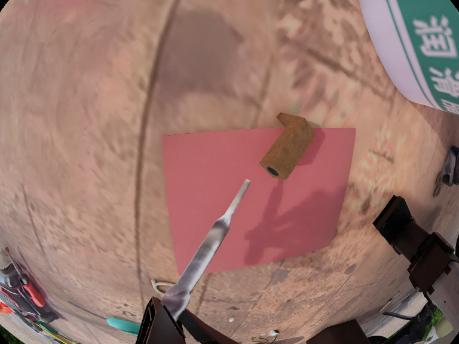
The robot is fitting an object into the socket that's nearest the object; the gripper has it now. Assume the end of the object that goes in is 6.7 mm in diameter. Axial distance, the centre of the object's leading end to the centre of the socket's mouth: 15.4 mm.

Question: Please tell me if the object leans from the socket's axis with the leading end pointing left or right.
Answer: left
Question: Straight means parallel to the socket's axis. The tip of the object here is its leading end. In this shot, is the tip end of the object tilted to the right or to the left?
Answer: It's tilted to the left.
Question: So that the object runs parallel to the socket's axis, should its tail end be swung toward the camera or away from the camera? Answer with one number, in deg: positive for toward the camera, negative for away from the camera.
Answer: 1
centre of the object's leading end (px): (248, 180)
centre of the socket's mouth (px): (272, 171)
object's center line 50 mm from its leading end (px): (211, 244)
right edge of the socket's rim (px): (278, 175)
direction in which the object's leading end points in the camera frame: [0.50, -0.84, 0.19]
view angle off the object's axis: 78°
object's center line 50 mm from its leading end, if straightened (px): (202, 238)
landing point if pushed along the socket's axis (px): (261, 163)
